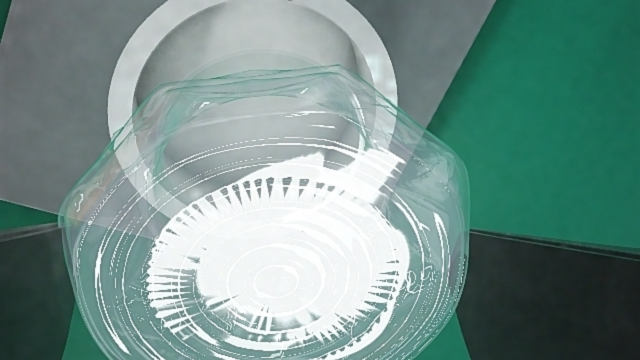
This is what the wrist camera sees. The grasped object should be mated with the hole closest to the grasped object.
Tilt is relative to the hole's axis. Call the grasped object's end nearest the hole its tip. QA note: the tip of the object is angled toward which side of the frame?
Right

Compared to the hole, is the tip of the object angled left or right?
Right.

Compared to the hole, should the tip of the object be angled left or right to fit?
Left.

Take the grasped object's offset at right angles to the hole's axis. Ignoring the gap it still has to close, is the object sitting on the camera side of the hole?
No

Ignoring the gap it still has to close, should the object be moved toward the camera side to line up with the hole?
Yes

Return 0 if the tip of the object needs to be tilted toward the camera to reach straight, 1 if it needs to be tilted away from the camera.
1
